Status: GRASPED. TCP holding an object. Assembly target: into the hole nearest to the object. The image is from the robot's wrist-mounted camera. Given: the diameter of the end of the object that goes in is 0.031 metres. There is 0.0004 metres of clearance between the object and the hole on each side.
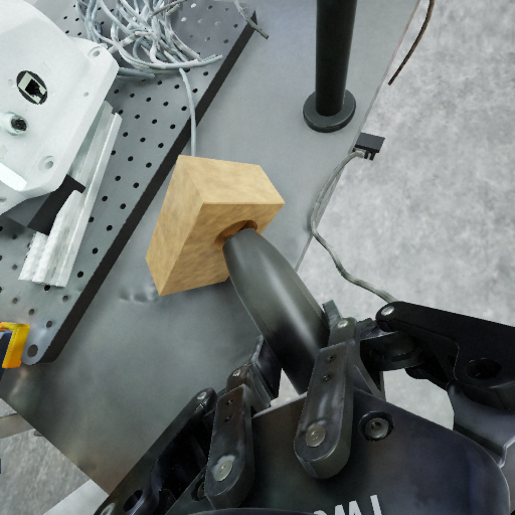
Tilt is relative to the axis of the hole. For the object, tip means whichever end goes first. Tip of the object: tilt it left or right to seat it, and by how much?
Right by 4°

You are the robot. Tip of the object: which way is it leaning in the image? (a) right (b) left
b

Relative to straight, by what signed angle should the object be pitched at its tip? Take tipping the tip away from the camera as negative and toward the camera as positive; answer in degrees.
-9°
